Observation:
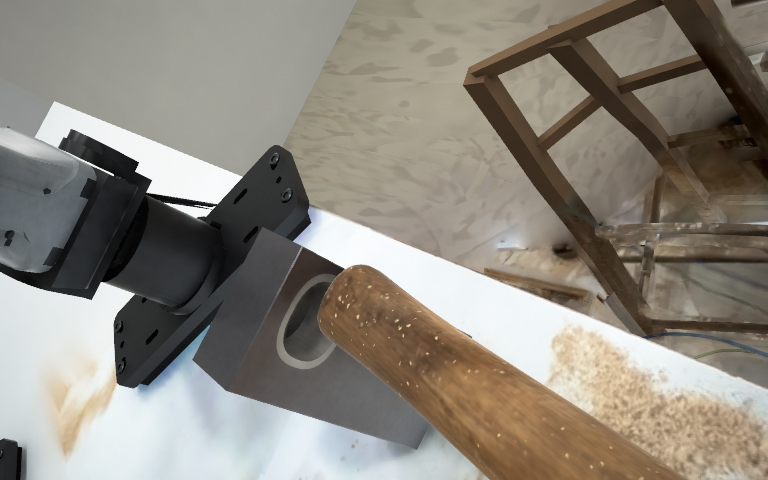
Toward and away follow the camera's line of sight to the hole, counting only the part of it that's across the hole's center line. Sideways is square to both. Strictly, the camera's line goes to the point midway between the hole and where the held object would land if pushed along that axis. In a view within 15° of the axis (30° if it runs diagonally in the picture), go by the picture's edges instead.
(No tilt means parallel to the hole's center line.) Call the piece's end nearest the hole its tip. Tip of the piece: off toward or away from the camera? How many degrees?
Away, 5°
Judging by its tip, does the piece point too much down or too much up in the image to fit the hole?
up
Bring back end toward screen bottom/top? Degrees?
Toward screen top, 6°
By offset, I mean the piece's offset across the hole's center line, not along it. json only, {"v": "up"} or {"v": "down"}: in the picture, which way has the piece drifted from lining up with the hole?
{"v": "up"}
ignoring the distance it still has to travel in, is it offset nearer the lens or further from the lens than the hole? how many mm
further from the lens, 1 mm
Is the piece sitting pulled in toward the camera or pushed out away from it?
Pushed out away from the camera, 1 mm.
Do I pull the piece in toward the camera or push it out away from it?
Pull it in toward the camera, 1 mm.
